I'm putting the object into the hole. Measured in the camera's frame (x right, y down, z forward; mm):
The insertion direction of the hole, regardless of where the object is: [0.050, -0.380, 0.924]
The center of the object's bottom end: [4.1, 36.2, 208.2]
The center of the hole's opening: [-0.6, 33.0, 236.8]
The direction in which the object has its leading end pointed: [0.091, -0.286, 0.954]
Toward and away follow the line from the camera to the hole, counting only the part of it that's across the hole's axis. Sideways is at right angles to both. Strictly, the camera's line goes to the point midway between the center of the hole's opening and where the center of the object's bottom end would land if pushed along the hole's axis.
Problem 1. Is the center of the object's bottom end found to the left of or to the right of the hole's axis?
right
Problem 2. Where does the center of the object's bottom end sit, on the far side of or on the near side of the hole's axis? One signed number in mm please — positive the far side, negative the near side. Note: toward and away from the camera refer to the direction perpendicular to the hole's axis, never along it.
-8
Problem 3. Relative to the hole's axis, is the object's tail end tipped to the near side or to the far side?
near side
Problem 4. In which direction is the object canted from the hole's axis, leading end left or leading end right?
right
